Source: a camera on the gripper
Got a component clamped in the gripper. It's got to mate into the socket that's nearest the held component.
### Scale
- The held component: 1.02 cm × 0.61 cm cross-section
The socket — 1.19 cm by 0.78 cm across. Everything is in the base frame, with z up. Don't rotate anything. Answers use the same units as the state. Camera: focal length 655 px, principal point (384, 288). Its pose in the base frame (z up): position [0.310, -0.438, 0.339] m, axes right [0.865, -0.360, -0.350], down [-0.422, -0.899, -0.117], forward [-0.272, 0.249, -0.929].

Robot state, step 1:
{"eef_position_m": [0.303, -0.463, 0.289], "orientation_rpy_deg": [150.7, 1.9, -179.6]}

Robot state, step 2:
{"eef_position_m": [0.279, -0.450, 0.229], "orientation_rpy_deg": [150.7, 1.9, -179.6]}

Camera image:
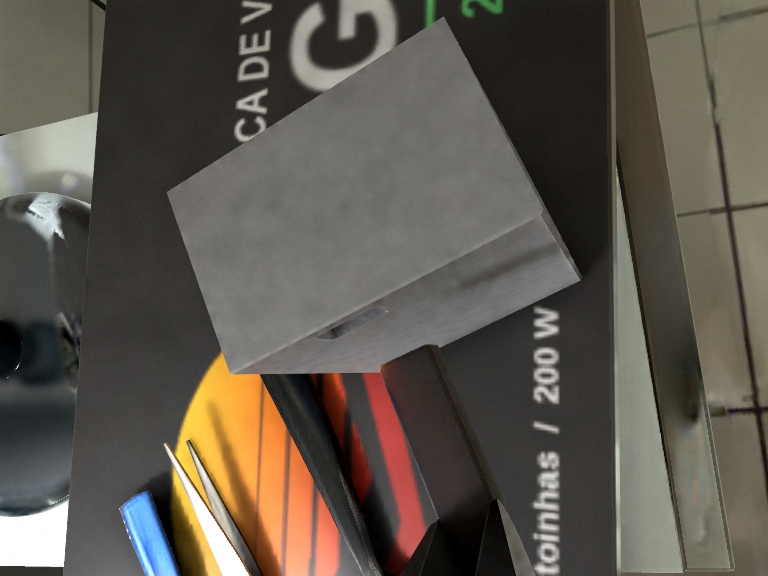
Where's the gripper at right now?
[0.279, -0.450, 0.229]

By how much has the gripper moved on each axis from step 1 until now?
[-0.024, 0.013, -0.060]

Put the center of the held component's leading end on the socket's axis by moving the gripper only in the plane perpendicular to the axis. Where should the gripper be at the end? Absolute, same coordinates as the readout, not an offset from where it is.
[0.273, -0.450, 0.233]
